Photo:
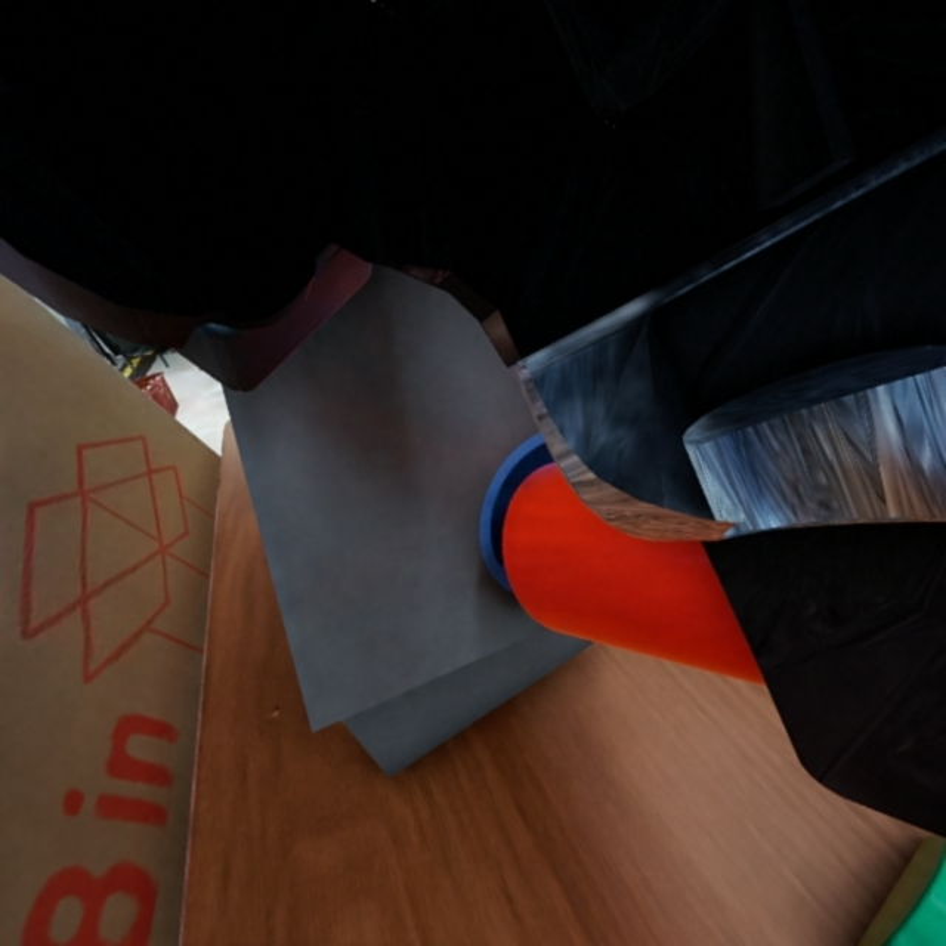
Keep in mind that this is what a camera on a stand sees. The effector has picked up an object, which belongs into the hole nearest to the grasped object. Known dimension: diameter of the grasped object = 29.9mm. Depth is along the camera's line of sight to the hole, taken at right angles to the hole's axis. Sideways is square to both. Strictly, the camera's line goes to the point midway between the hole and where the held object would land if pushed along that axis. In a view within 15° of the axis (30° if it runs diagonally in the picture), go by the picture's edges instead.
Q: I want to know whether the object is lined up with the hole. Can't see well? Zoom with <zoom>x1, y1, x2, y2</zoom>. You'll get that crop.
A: <zoom>450, 350, 800, 700</zoom>
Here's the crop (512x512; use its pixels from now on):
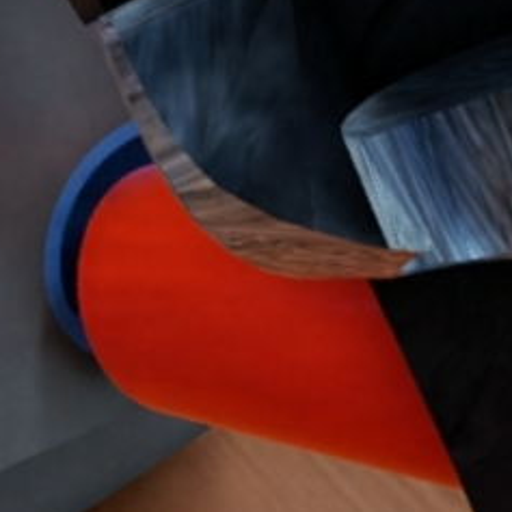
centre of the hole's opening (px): [160, 241]
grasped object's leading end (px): [175, 284]
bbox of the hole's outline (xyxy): [59, 127, 246, 347]
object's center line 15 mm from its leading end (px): [279, 283]
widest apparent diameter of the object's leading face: 249 px
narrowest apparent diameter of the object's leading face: 184 px
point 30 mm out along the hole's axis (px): [368, 346]
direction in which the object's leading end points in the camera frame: [-0.50, 0.15, 0.85]
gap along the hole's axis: 7.2 mm
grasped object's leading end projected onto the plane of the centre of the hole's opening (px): [140, 263]

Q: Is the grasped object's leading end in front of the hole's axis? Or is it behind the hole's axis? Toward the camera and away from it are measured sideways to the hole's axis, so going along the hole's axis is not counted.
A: in front
